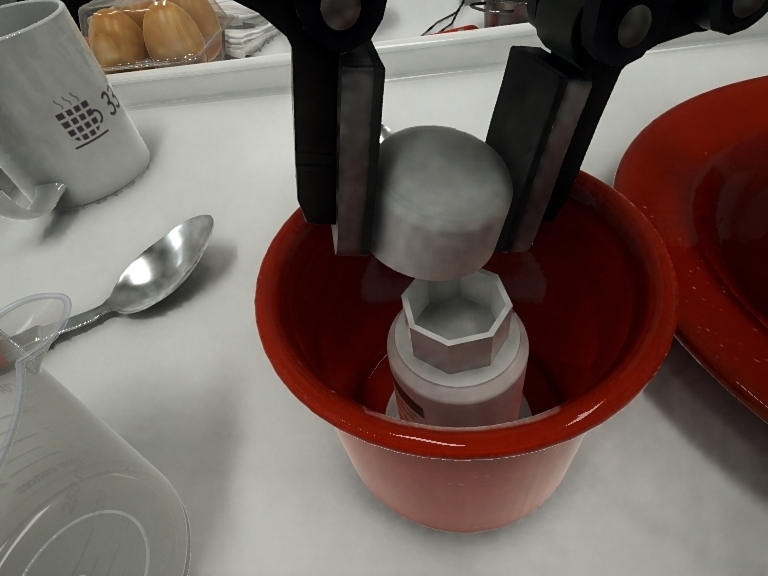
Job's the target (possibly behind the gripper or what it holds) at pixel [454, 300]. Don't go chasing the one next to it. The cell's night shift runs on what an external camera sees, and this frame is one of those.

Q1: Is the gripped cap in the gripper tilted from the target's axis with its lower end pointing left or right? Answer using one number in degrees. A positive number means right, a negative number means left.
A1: -15
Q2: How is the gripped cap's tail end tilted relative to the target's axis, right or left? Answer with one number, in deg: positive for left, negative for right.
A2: -15
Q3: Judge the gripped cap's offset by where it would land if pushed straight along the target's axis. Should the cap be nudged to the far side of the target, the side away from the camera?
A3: No
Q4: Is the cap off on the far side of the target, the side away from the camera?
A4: Yes
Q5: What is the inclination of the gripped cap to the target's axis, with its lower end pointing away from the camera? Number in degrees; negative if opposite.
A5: +6
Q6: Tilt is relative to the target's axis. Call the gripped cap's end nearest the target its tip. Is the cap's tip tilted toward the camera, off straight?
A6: No.
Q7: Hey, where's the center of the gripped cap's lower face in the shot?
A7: [426, 222]
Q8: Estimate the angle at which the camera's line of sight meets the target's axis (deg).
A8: 40 degrees
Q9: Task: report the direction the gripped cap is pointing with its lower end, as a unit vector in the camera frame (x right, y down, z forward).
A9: [-0.14, 0.57, 0.81]
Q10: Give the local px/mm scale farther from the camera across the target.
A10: 3.2
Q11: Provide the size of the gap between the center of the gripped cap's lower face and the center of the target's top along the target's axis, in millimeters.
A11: 17.5 mm
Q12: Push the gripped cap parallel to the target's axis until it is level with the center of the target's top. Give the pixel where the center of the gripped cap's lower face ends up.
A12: [430, 275]
